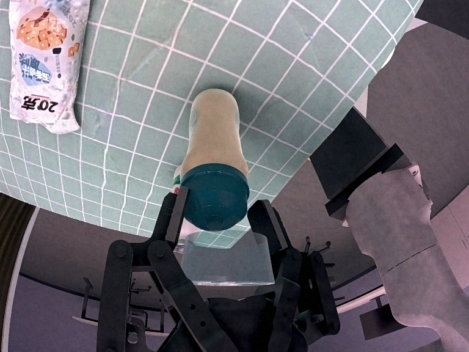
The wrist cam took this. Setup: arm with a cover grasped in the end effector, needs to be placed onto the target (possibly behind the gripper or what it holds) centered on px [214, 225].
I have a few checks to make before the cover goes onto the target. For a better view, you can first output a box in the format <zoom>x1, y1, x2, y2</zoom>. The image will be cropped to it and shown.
<zoom>160, 200, 300, 340</zoom>
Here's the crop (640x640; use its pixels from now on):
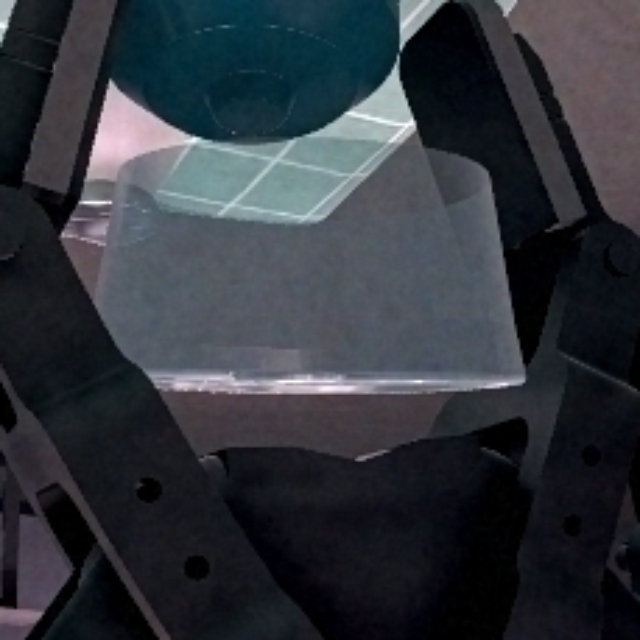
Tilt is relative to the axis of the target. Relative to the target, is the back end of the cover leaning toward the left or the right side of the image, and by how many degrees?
Toward the left side, 4 degrees
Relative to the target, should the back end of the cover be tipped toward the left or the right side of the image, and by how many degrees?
Toward the right side, 4 degrees
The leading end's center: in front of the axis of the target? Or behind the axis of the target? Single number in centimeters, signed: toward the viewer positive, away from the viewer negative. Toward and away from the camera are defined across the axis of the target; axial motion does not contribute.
-0.01
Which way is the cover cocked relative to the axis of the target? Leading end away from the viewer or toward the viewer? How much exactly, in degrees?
toward, 15 deg
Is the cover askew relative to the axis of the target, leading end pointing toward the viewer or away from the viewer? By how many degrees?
toward, 15 deg
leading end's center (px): (303, 186)
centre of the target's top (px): (251, 117)
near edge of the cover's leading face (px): (302, 136)
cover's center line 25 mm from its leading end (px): (302, 379)
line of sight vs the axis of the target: 58 deg
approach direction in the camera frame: [-0.08, -0.71, 0.70]
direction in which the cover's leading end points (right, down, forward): [-0.01, -0.87, 0.49]
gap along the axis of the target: 1.07 cm
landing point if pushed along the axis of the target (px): (299, 116)
